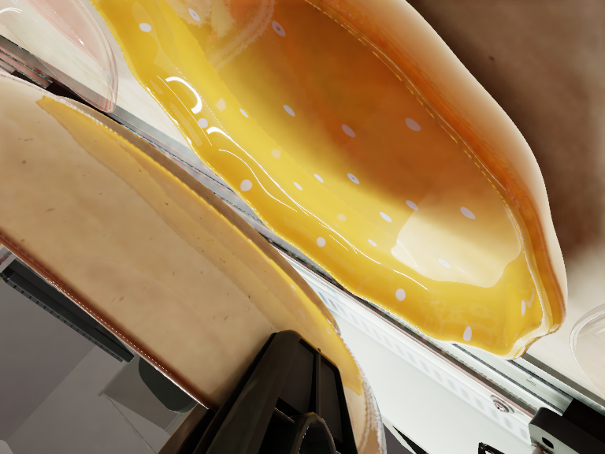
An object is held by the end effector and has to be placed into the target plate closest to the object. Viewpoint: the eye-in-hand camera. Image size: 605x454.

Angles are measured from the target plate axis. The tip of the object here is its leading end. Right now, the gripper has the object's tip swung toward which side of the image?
Left
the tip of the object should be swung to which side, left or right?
right
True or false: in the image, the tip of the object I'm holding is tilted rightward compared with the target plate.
False
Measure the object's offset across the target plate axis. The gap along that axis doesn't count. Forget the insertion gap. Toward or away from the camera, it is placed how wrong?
Too much toward the camera
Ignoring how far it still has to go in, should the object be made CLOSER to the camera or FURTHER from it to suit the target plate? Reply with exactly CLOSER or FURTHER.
FURTHER
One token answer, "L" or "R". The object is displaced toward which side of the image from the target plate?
L
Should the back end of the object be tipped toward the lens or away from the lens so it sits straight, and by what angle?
Away from the lens, 2.8°
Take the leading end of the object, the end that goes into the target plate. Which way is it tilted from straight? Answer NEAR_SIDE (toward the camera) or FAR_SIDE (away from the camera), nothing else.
FAR_SIDE
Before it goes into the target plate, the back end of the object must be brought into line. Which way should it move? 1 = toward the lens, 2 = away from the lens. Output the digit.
2
